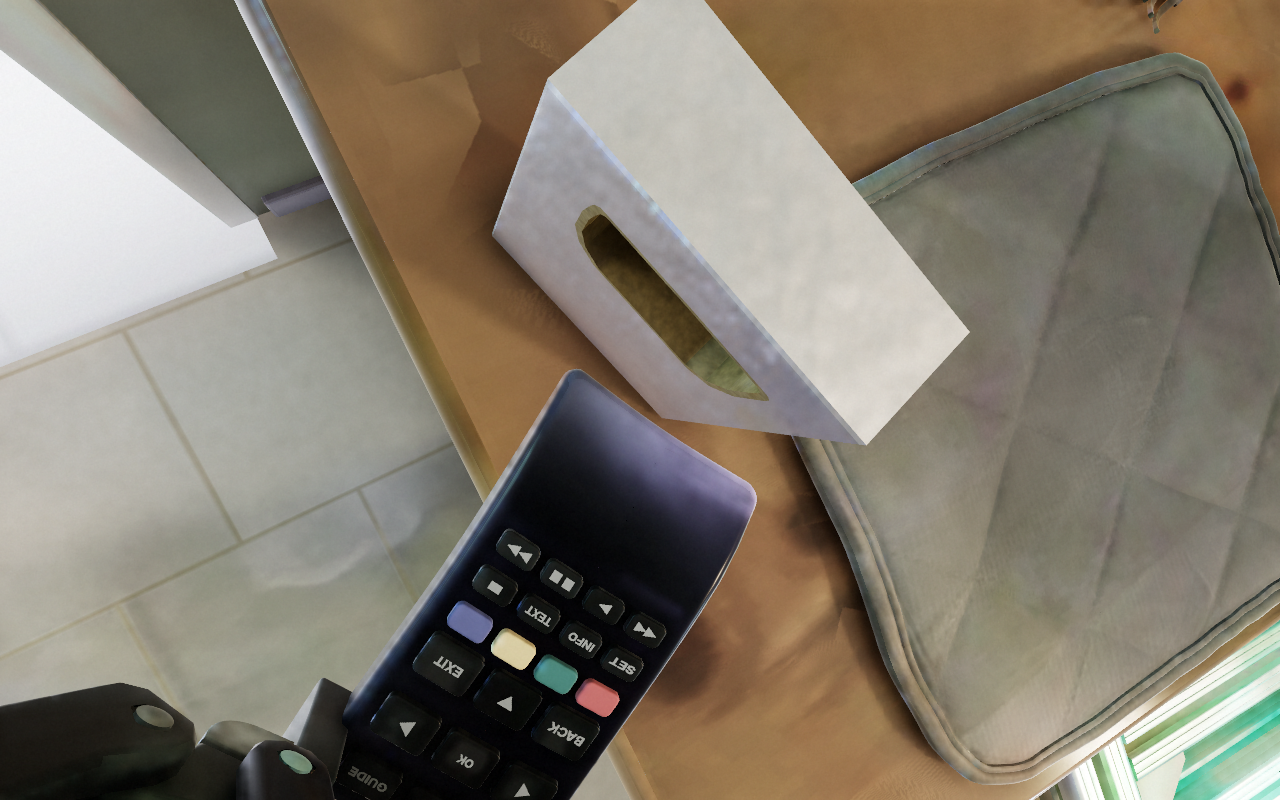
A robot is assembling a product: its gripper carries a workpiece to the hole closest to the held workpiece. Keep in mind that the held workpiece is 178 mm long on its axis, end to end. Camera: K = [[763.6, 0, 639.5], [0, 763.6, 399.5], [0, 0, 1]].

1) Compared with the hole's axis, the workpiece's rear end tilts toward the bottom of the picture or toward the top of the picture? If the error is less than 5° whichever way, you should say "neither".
Down
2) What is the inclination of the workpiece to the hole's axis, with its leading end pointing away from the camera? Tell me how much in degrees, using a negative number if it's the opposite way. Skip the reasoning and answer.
-10
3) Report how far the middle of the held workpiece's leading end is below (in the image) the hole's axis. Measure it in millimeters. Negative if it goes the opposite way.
16.3
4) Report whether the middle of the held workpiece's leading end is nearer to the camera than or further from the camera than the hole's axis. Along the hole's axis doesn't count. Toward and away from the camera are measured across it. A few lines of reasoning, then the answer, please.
Leading end at (666, 425), hole at (661, 311)
Gap along the axis ≈ 15.8 mm
Pushed straight in, it lands at (722, 368)
Its miss has a component of 2.7 px nearer to the camera
Scale that way ≈ 1.41 px/mm
Offset = 2.7 / 1.41 = 1.9 mm
=> Nearer
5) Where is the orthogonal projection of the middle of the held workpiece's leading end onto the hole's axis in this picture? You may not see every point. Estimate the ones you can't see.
(605, 366)
